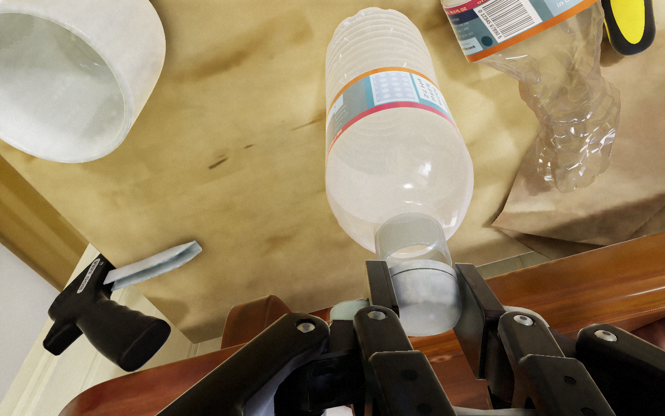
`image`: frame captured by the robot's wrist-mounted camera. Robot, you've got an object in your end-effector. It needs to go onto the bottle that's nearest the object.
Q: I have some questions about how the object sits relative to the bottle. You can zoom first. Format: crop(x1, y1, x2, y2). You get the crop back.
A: crop(340, 230, 470, 360)
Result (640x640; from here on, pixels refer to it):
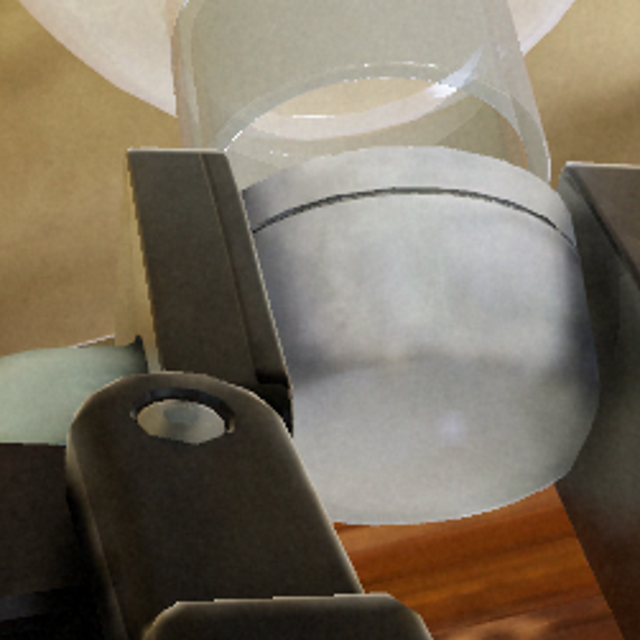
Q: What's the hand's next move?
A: Swing the object's tail end 3° right and 9° toward the camera, pivoting on its leading end. Move the object 1 mm toward the camera. Then guide it straight on.
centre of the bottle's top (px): (369, 194)
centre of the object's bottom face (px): (382, 248)
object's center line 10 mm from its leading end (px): (399, 375)
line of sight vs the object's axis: 58°
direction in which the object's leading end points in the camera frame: [0.00, -0.76, 0.65]
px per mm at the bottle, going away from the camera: 9.5
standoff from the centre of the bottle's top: 4 mm
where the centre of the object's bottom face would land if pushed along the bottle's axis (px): (373, 203)
